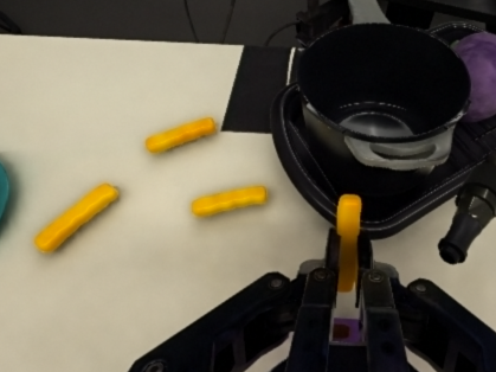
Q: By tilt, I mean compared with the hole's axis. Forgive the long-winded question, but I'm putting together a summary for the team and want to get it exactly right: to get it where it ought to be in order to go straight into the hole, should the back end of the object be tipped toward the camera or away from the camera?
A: Away

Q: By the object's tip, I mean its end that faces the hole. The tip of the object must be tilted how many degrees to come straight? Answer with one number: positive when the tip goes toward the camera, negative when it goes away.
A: +12°

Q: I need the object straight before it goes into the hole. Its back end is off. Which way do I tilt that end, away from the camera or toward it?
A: Away from the camera.

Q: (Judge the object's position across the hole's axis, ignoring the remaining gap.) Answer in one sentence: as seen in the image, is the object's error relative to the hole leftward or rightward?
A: Its error is rightward.

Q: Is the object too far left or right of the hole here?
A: right

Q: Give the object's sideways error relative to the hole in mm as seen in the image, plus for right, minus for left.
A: +1.9 mm

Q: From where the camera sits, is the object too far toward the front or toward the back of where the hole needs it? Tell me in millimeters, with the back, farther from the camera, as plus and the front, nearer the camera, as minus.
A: +4.7 mm

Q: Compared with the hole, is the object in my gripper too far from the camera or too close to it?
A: It's too far from the camera.
